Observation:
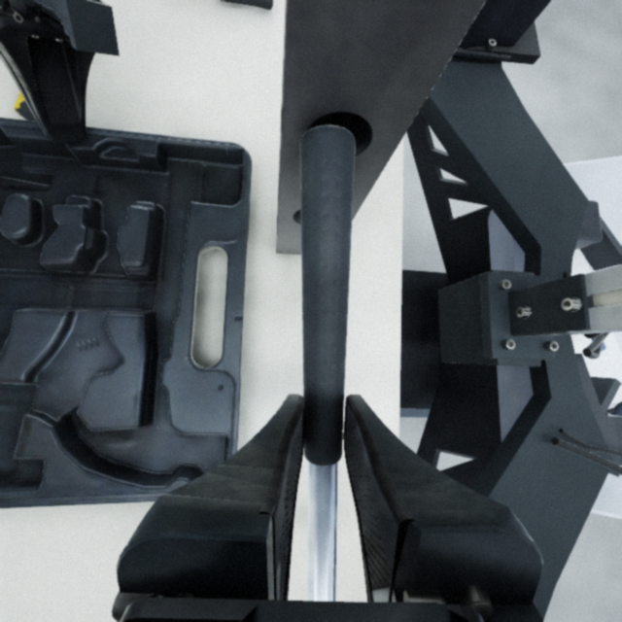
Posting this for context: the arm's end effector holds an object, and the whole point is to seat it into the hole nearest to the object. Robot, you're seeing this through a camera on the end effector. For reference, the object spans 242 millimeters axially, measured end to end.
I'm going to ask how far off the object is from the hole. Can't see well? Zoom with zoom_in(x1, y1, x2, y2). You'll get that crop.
zoom_in(200, 50, 460, 310)
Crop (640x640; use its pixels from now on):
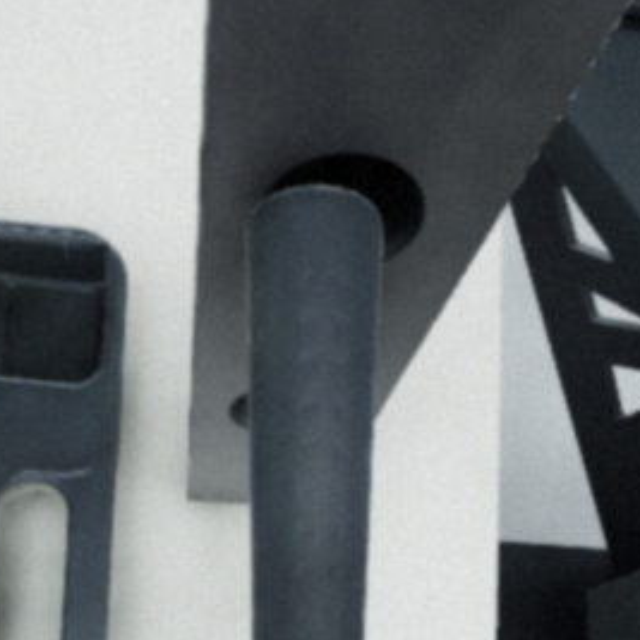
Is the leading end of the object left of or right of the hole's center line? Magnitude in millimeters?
4.6 mm left
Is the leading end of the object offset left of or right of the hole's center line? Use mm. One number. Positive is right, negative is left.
-4.6
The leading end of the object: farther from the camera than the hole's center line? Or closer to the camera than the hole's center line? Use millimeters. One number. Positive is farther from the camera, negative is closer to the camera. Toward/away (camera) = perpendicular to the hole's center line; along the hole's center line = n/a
-2.9
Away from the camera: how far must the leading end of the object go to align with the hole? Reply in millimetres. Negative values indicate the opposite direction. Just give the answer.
+2.9
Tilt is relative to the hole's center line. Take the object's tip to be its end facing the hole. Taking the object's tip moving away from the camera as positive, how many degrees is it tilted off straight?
-10°
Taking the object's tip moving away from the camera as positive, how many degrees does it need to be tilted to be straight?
10°
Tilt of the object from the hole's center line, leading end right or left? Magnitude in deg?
1 deg right
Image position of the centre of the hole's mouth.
[341, 220]
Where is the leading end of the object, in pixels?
[314, 220]
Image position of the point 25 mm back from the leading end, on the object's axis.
[311, 373]
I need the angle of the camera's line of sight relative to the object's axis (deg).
61
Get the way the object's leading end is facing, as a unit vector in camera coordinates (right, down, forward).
[0.02, -1.00, -0.03]
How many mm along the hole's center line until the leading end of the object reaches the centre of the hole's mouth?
2.1 mm
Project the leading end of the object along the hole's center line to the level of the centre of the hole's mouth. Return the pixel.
[314, 208]
